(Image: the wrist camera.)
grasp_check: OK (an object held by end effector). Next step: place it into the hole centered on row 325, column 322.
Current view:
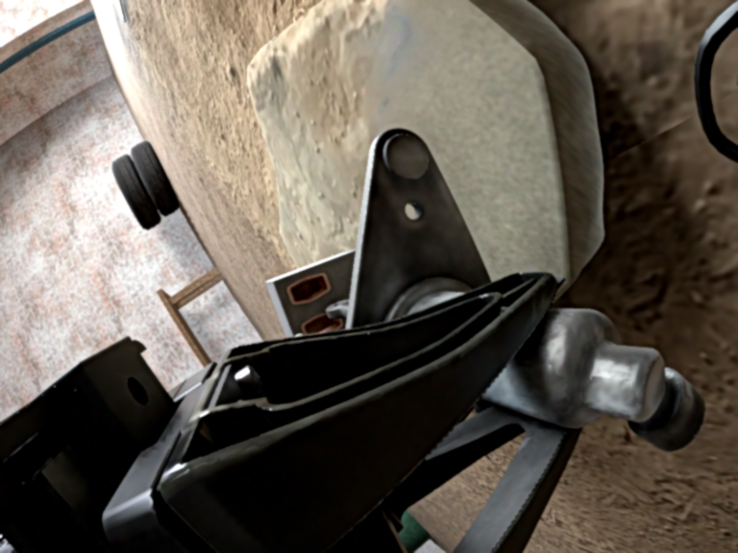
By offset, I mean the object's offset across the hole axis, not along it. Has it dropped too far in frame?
No
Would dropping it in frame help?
Yes
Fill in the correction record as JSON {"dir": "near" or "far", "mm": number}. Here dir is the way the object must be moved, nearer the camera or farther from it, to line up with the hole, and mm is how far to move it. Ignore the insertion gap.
{"dir": "near", "mm": 3}
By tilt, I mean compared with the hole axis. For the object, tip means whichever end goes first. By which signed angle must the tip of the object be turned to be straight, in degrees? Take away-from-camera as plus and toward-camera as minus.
-3°
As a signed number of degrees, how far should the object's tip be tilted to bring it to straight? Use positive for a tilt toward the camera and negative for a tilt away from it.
+3°
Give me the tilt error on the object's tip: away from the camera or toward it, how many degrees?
Away from the camera, 3°
